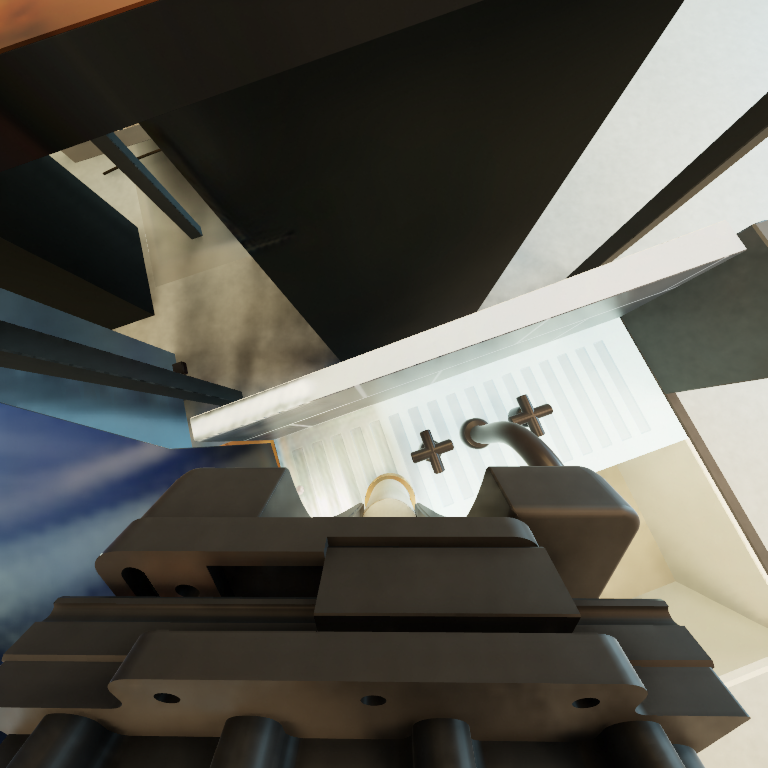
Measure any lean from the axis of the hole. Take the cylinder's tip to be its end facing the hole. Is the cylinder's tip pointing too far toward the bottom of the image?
Yes
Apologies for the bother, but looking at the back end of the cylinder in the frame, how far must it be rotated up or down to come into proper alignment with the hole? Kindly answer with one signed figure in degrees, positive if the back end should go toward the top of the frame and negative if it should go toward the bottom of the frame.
-3°
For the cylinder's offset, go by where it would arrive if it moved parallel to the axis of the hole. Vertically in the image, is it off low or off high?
High
